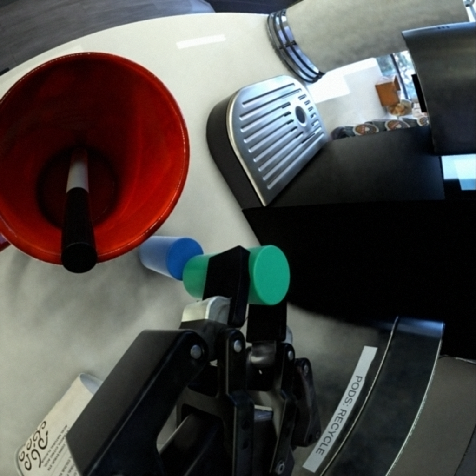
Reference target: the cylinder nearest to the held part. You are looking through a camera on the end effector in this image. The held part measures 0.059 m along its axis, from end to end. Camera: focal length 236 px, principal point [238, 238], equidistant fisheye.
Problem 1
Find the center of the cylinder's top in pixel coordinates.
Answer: [186, 259]
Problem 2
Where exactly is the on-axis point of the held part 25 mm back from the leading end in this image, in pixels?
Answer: [226, 276]
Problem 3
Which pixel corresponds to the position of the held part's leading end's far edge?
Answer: [217, 281]
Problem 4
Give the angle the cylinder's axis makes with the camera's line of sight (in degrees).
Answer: 30
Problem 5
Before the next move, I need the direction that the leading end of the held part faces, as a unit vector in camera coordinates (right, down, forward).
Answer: [-0.71, 0.13, 0.69]
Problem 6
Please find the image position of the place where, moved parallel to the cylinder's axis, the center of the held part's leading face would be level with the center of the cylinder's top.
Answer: [193, 274]
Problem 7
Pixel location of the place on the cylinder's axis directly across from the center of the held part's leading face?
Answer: [193, 261]
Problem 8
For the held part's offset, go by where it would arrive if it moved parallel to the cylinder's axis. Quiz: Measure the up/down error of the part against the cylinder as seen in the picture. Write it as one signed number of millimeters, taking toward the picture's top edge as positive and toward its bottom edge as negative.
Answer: -9 mm
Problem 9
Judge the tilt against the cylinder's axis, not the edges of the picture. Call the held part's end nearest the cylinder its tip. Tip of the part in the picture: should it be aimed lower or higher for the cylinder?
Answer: higher
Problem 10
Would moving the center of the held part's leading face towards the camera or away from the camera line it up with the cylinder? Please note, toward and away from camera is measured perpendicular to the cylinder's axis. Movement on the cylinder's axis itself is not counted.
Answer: towards
